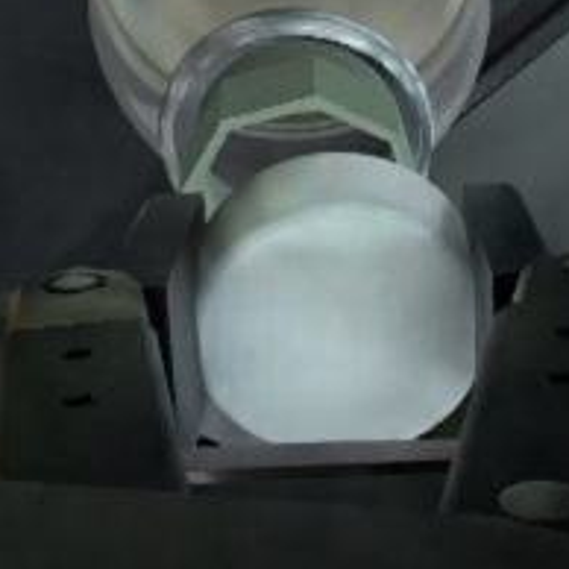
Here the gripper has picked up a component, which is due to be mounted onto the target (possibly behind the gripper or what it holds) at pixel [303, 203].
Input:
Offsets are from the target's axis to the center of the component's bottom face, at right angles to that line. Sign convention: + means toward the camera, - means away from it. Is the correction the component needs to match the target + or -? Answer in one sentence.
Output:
The correction is +.
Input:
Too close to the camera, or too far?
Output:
Too far.
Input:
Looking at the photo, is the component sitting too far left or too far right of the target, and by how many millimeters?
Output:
Too far right, 3.5 mm
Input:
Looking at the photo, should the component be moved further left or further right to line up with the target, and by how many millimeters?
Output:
Further left, 3.5 mm
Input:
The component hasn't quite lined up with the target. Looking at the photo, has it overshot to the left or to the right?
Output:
It has overshot to the right.
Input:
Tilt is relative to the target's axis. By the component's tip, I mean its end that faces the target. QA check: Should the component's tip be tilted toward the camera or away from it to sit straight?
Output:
The tip should be tilted 5° toward the camera.
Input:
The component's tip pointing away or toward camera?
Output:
away
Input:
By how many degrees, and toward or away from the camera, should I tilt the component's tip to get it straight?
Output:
5 degrees, toward the camera.
